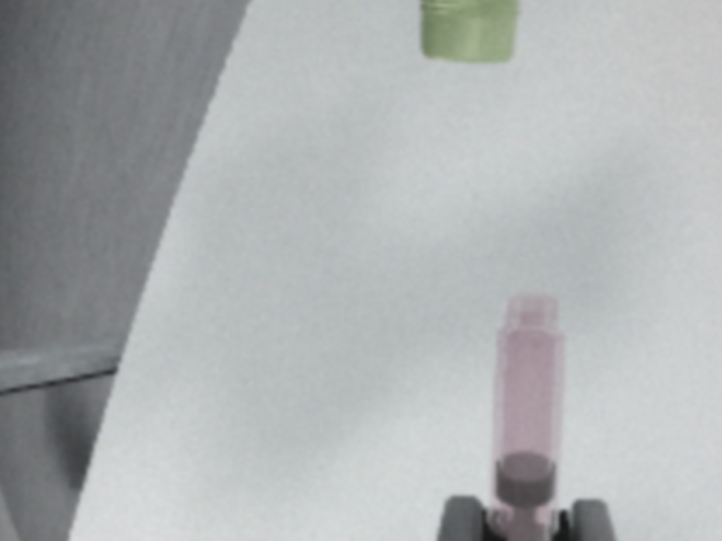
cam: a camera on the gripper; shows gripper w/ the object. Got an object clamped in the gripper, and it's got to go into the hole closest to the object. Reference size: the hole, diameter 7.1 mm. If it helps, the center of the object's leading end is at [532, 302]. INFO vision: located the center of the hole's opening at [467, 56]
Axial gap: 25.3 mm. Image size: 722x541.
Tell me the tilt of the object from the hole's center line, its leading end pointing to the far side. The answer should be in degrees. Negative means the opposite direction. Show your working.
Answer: Leading end at [532, 302]
20 mm back along its center line: [525, 469]
If it were straight, that would be at [522, 470]
The difference has a component of 1.2 px to the far side
At about 4.72 px/mm, that's 1.2 / 4.72 = 0.3 mm
Its back end leans asin(0.3 / 20) = 1° that way, so its leading end points to the near side
Answer: -1

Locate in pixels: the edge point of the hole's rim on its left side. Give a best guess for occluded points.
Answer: [426, 54]

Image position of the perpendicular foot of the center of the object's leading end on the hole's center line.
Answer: [455, 321]

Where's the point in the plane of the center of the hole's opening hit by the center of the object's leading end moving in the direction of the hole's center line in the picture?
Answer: [548, 53]
